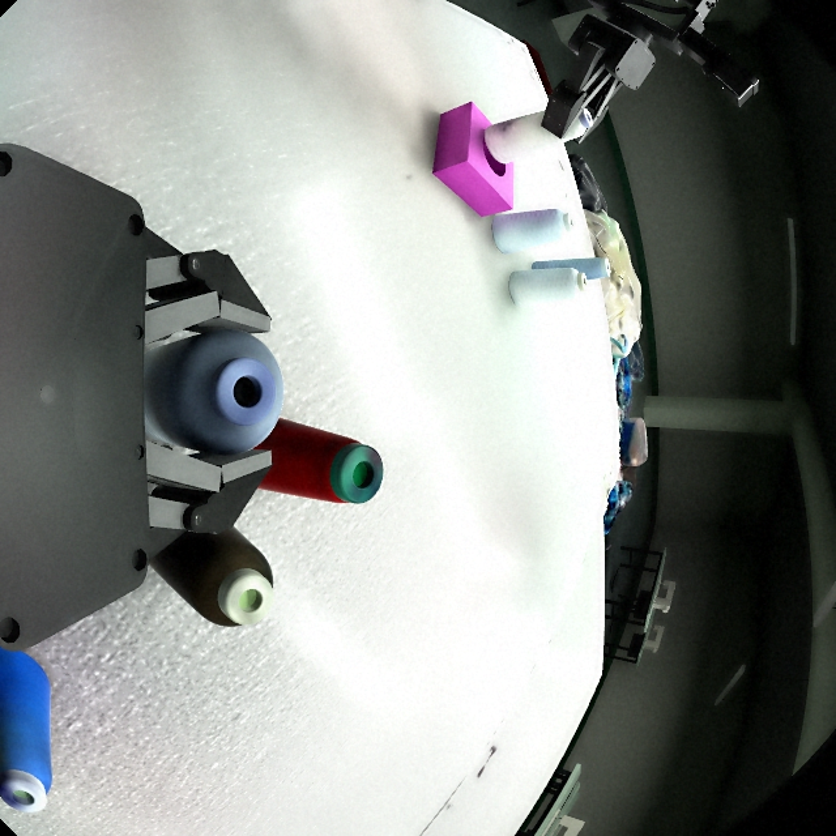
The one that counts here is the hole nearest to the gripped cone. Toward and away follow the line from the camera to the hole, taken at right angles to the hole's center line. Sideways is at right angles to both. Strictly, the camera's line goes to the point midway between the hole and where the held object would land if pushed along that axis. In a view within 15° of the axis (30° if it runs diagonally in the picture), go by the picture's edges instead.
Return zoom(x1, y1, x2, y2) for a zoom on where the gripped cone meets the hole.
zoom(410, 20, 630, 240)
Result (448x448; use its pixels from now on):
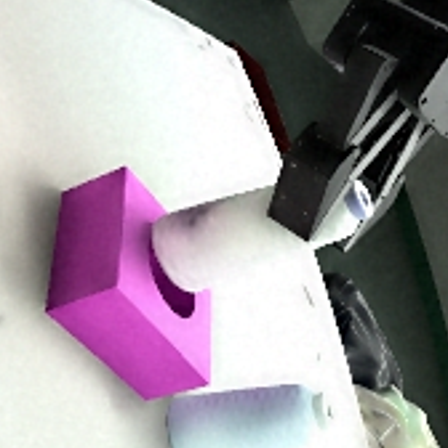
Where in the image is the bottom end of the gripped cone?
[177, 254]
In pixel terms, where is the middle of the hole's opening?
[172, 276]
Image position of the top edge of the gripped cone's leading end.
[160, 216]
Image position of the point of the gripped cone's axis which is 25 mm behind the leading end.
[214, 241]
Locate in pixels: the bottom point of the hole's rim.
[189, 317]
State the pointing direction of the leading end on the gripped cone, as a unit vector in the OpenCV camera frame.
[-0.68, -0.11, 0.73]
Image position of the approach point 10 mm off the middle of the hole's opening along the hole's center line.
[188, 271]
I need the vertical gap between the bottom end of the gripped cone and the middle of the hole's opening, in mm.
10
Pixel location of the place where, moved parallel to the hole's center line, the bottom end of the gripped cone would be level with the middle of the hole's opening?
[162, 259]
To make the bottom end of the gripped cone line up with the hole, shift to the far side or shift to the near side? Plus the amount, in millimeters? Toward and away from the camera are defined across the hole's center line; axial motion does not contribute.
Hard to tell from this view: somewhere between 8 mm to the near side and 9 mm to the far side. A closer look or another angle would help.
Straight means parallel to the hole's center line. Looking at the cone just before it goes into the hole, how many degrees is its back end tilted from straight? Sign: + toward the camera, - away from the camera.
+7.7°
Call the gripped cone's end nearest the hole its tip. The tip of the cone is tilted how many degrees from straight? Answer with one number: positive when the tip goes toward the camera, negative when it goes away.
-7.7°
